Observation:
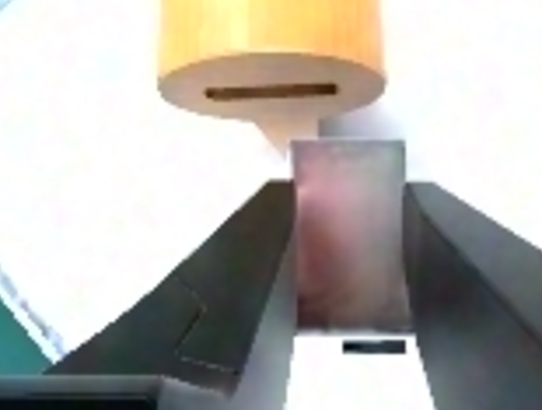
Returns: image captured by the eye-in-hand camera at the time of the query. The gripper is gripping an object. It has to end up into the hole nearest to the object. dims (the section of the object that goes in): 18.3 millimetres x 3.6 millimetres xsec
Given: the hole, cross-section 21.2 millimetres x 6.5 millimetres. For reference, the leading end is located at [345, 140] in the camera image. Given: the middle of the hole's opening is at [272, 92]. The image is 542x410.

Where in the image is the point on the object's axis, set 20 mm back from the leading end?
[348, 273]
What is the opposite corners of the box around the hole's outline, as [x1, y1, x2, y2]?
[204, 82, 340, 101]
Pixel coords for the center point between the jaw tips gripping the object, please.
[337, 214]
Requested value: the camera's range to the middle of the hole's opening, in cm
11.6 cm
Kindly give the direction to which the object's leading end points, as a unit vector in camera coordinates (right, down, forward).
[0.00, -0.91, 0.41]
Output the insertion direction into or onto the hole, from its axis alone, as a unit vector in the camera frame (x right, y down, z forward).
[-0.02, -0.93, 0.36]
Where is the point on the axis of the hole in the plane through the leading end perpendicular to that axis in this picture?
[273, 137]
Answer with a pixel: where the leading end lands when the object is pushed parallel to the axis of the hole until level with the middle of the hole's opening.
[343, 95]
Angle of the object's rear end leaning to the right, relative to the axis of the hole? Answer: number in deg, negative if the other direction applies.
-1
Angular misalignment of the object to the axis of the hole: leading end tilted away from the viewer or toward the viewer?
Away
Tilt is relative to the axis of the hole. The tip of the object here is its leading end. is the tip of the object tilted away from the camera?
yes
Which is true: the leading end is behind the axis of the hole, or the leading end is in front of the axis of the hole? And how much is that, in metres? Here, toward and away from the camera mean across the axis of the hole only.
0.003 m behind
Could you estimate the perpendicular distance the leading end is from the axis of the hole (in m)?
0.012
